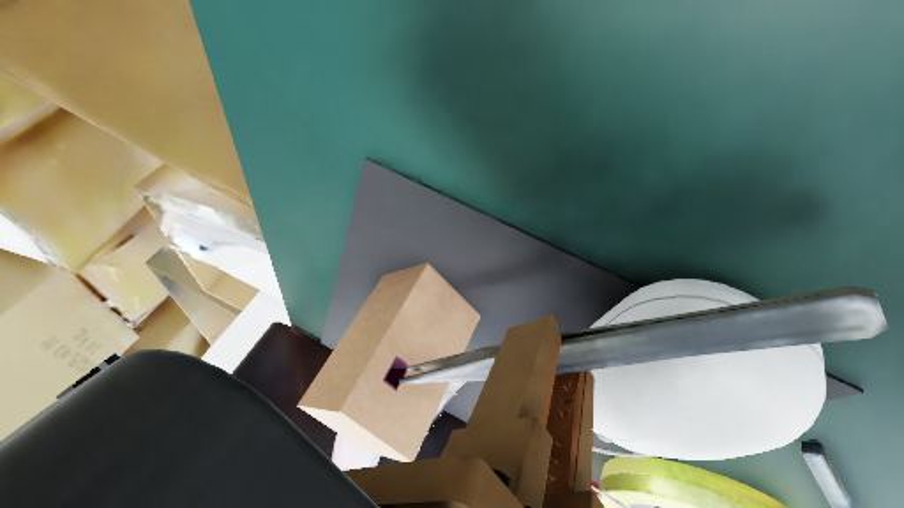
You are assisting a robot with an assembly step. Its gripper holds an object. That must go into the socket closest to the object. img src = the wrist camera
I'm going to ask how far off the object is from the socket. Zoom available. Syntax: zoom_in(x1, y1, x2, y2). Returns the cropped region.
zoom_in(320, 280, 500, 460)
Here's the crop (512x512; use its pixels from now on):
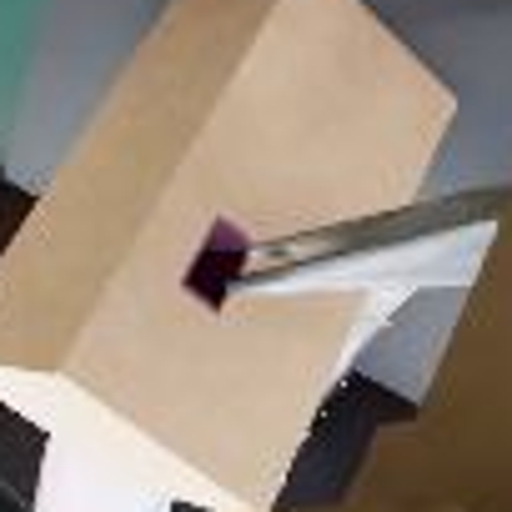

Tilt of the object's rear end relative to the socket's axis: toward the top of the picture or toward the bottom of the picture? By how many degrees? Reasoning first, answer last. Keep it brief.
Leading end at [240, 268]
30 mm back along its center line: [402, 246]
If it were straight, that would be at [391, 272]
The difference has a component of 26.8 px toward the top of the picture
At about 9.01 px/mm, that's 26.8 / 9.01 = 3.0 mm
Its rear end leans asin(3.0 / 30) = 6° that way, so its leading end points toward the bottom of the picture
Final answer: 6° up

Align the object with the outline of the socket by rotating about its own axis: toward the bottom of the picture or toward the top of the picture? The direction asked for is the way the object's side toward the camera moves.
down

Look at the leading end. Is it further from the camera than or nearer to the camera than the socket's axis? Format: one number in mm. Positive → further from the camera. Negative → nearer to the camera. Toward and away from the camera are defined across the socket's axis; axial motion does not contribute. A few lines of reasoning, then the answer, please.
Leading end at [240, 268], socket at [218, 264]
Gap along the axis ≈ 4.9 mm
Pushed straight in, it lands at [219, 268]
Its miss has a component of 0.9 px further from the camera
Scale that way ≈ 6.18 px/mm
Offset = 0.9 / 6.18 = 0.1 mm
Final answer: 0.1

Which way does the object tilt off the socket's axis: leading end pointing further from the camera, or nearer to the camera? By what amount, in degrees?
4° nearer
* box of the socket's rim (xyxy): [184, 220, 251, 308]
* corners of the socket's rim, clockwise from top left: [218, 220], [251, 247], [218, 308], [184, 282]
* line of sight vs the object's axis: 39°
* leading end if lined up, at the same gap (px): [239, 264]
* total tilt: 7°
